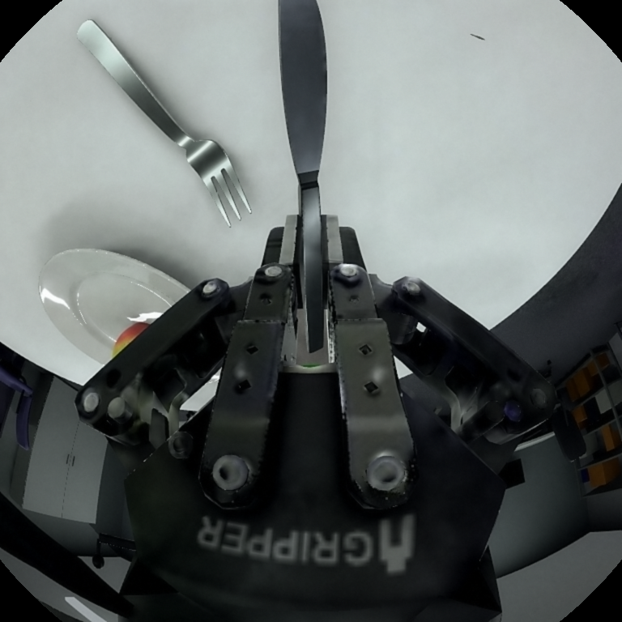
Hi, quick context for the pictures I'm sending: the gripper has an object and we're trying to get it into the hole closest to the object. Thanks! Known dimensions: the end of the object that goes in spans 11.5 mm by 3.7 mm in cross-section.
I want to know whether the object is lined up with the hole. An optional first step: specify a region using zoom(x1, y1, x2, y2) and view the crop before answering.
zoom(260, 280, 360, 380)
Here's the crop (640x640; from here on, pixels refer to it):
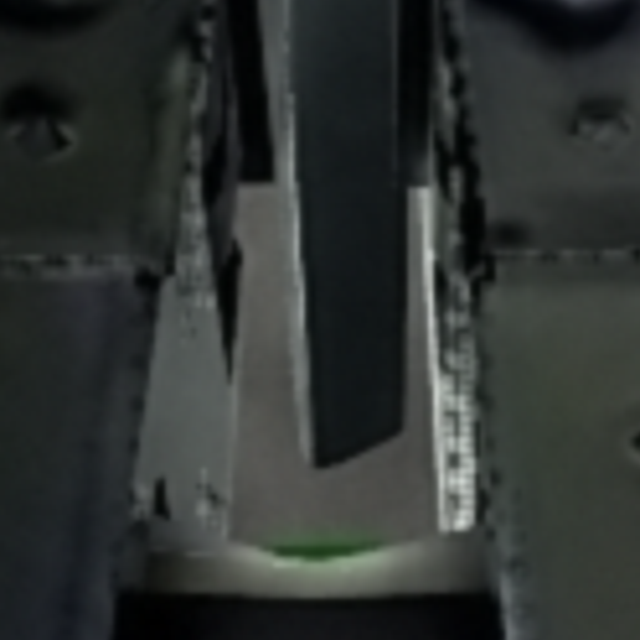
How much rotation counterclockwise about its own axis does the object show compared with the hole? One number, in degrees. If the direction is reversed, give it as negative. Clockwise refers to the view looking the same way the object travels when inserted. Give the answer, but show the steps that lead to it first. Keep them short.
Across its leading end, its midline runs from (306, 464) to (399, 423)
Matched to the hole, that would run from (300, 445) to (406, 441)
So it's rolled about 26° counterclockwise
Answer: 26
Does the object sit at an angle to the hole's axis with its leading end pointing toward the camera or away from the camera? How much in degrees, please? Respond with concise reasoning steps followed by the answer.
If it were straight, the object would be seen about 31° from end-on
It's seen about 36° from end-on
Its rear end leans 36 - 31 = 5° away from the camera, so its leading end points toward the camera
Answer: Toward, 5°
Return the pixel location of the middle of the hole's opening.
(324, 565)
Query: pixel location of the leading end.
(353, 443)
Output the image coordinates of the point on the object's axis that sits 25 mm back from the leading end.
(346, 286)
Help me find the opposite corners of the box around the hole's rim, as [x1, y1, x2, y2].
[270, 545, 378, 585]
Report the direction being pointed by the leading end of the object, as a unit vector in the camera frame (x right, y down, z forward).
[0.04, 0.69, 0.72]
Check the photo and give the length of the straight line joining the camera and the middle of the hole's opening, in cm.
20.8 cm
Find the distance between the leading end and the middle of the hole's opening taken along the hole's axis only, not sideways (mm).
27.8 mm
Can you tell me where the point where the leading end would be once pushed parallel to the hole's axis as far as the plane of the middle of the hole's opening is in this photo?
(356, 566)
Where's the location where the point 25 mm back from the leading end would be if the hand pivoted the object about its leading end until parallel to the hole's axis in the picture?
(350, 303)
